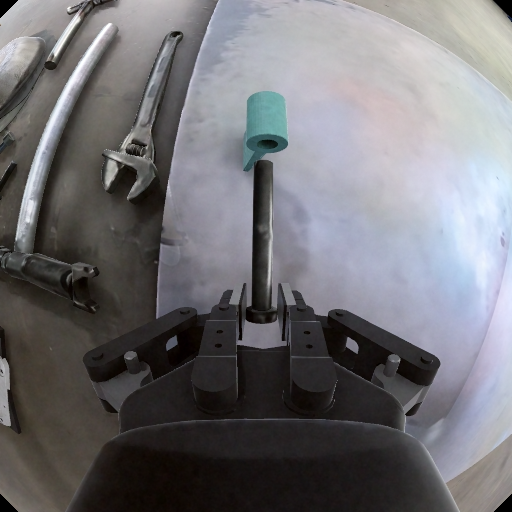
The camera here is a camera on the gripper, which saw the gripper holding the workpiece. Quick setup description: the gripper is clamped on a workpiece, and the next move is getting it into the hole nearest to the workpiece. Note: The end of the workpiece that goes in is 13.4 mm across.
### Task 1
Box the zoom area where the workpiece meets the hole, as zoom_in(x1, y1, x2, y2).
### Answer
zoom_in(200, 110, 330, 240)
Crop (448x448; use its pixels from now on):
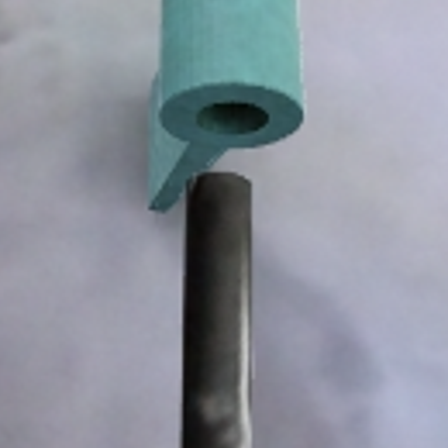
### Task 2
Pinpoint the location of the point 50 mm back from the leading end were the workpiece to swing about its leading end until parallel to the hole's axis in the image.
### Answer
x=220, y=432
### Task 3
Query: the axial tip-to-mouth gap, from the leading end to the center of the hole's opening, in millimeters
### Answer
15 mm
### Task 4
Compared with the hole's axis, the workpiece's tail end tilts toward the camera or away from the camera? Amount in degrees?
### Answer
Away, 3 degrees
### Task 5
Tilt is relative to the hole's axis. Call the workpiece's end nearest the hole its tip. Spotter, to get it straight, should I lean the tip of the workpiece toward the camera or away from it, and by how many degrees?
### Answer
Away from the camera, 3°
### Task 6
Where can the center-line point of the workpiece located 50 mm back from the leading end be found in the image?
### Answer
x=216, y=433
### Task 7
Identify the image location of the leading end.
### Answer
x=218, y=182
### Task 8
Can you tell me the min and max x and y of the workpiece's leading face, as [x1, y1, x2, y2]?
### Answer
[184, 169, 252, 193]
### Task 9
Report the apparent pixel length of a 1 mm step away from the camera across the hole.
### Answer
2.2
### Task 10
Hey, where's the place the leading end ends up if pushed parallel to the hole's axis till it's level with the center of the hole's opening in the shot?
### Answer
x=217, y=114
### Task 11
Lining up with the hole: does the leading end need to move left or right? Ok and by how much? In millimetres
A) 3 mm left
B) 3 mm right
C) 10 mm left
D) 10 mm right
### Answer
B
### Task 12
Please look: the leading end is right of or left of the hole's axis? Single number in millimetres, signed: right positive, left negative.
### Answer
-3
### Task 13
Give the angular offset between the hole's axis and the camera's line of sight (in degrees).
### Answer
62 degrees
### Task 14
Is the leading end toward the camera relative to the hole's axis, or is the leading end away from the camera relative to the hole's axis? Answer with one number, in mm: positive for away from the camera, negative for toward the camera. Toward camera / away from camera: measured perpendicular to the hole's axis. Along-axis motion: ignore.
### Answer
-2
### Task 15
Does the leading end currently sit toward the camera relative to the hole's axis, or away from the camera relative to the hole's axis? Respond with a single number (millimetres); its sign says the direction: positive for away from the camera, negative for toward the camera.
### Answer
-2
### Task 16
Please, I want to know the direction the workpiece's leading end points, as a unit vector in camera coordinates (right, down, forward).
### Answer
[0.01, -1.00, -0.03]
